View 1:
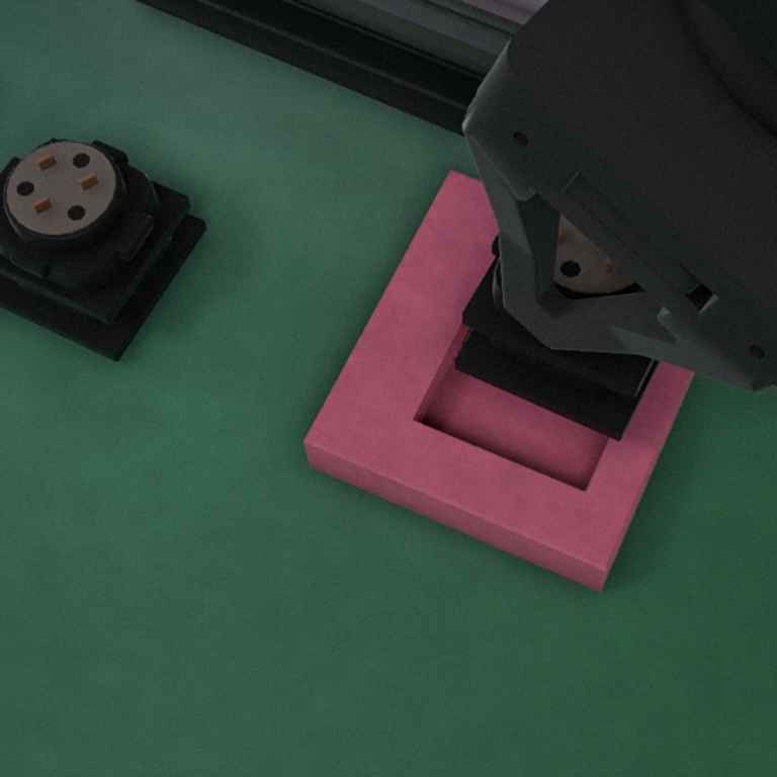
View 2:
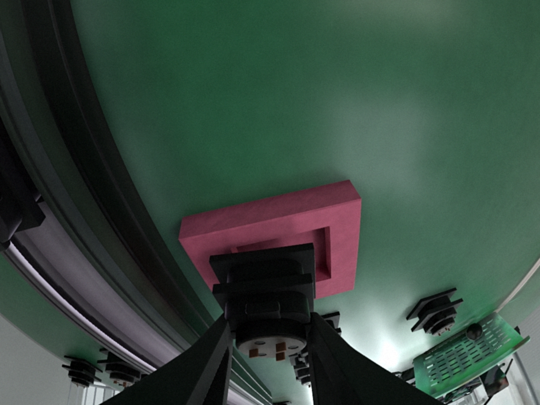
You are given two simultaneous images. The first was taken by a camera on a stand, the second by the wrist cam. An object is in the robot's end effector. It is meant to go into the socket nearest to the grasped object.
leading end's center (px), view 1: (575, 331)
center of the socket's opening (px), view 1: (537, 372)
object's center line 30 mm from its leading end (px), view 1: (589, 256)
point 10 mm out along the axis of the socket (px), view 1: (539, 353)
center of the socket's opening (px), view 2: (286, 265)
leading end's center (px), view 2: (267, 277)
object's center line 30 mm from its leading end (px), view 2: (270, 335)
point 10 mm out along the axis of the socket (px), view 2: (290, 281)
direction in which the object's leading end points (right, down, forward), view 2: [-0.05, -0.63, 0.78]
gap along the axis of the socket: 8.0 mm
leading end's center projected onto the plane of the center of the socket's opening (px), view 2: (265, 263)
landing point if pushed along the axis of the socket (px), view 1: (573, 346)

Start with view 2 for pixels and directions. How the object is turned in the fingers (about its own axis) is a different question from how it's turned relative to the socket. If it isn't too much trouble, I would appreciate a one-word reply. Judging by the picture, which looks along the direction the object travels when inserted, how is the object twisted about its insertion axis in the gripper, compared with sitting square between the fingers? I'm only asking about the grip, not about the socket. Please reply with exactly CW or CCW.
CCW

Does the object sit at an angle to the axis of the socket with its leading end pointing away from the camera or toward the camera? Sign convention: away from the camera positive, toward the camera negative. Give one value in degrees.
-0.4

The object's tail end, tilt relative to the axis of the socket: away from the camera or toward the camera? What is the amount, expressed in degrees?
away, 0.4°

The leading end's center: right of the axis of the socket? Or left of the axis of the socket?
left

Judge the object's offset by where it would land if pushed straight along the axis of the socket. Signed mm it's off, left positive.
10.0 mm

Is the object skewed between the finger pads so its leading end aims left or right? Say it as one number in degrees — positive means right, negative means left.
-2.7

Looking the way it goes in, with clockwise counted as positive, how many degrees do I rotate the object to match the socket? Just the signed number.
-2.2

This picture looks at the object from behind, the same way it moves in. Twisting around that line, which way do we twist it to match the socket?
Counterclockwise.

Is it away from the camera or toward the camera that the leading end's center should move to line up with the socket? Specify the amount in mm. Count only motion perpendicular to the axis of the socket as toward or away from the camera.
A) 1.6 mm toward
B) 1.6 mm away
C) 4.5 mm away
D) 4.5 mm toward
C

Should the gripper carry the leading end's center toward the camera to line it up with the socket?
no
